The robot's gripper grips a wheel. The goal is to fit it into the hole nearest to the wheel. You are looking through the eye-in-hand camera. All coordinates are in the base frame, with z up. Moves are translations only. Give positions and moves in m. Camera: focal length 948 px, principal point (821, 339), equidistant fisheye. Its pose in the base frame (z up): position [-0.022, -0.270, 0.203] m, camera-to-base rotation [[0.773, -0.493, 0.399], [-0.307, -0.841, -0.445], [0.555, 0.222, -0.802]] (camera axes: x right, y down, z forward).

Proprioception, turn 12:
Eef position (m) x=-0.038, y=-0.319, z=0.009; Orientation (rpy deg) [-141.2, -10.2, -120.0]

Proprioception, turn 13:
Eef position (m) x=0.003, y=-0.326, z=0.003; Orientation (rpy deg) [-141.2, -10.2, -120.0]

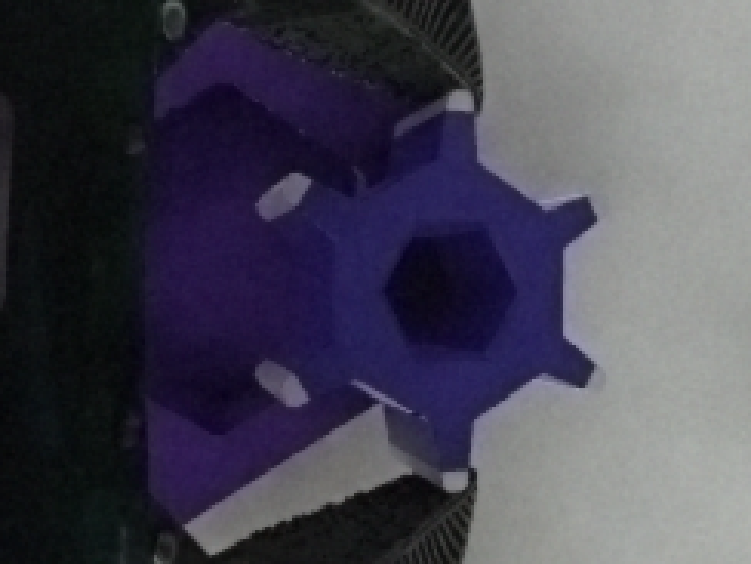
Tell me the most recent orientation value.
[-141.2, -10.2, -120.0]
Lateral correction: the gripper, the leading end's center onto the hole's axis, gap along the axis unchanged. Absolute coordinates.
x=-0.030, y=-0.302, z=0.003
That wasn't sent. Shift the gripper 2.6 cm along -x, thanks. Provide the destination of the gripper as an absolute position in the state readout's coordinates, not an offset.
x=-0.023, y=-0.326, z=0.003
